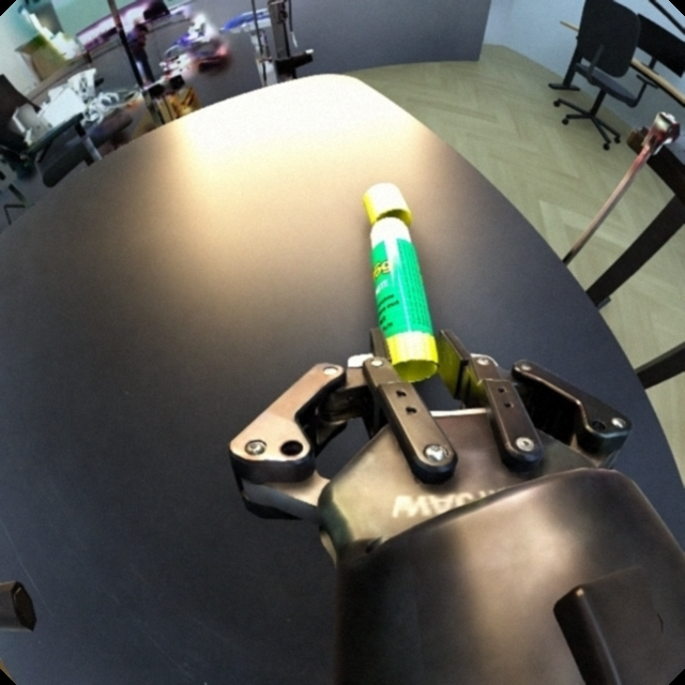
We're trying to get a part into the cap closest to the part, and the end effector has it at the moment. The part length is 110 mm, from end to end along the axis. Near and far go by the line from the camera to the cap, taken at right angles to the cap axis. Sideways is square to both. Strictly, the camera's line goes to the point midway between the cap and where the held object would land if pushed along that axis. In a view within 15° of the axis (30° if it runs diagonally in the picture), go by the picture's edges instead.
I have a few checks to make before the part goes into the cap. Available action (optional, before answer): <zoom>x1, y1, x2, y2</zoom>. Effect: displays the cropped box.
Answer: <zoom>310, 160, 480, 330</zoom>
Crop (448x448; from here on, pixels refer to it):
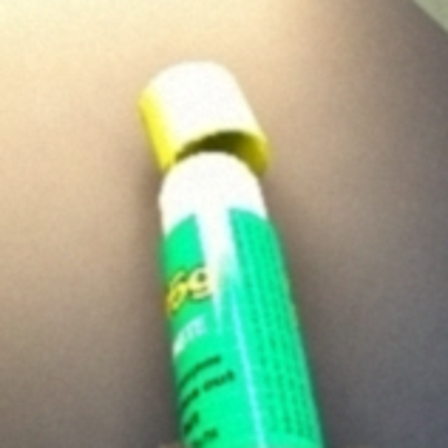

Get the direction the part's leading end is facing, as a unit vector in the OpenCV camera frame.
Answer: [-0.03, -0.87, 0.49]

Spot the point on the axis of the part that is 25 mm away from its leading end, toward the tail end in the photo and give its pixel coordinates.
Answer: [220, 250]

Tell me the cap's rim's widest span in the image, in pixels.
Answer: 100 px

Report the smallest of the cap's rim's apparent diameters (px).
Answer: 64 px

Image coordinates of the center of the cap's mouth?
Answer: [217, 167]

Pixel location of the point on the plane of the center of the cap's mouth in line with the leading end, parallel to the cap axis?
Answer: [202, 171]

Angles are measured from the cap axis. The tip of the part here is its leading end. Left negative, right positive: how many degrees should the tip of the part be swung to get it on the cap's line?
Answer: -7°

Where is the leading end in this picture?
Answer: [207, 186]

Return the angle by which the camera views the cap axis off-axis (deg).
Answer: 50°

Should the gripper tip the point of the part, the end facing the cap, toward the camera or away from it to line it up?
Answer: Toward the camera

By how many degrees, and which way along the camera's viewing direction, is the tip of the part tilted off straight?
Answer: 9° away from the camera

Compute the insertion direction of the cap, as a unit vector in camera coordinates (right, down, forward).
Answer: [-0.20, -0.90, 0.38]
